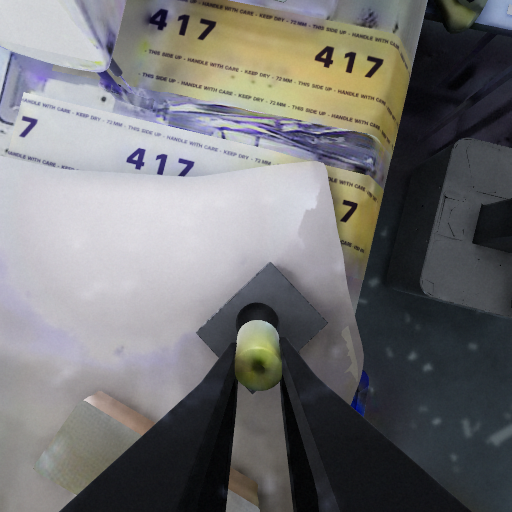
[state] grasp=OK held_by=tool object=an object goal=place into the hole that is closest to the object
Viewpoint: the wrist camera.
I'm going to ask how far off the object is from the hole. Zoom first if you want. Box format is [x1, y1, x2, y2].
[200, 280, 310, 390]
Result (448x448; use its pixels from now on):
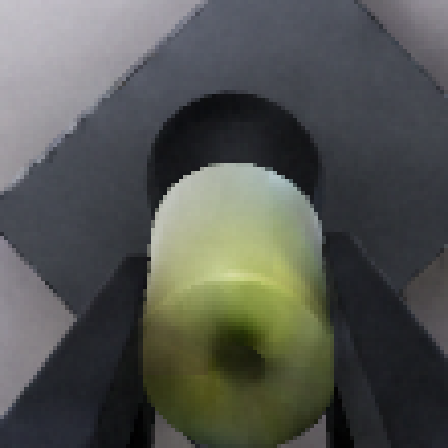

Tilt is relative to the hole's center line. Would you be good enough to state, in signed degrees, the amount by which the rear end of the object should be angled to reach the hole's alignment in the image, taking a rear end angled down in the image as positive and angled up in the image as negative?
-14°
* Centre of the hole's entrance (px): x=235, y=183
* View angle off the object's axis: 32°
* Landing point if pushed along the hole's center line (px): x=238, y=182

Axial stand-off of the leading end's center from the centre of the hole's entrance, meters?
Hard to tell when looking along the axis: roughly 0.0210 to 0.0360 m. A side view would settle it.
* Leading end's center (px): x=237, y=241
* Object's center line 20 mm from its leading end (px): x=236, y=359
